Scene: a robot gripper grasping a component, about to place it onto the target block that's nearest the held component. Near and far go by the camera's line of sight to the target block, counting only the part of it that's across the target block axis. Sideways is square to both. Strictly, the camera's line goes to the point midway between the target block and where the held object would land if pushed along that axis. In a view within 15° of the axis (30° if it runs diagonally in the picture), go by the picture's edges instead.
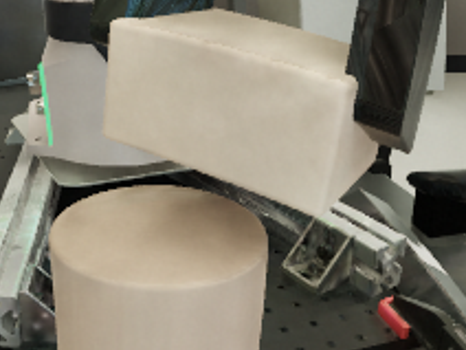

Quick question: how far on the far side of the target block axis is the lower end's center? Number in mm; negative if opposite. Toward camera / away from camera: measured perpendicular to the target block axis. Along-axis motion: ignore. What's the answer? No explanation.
8.0
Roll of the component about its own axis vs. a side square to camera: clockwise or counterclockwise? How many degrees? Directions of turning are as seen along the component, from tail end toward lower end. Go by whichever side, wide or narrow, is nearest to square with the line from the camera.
18 degrees clockwise
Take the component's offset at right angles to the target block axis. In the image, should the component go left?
Yes
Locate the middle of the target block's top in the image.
[158, 227]
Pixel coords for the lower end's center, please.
[249, 149]
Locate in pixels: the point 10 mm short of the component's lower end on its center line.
[261, 74]
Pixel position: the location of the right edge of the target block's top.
[269, 234]
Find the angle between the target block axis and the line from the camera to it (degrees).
64
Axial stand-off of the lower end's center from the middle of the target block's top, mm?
7.9 mm
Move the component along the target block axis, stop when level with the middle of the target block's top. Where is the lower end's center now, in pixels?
[248, 205]
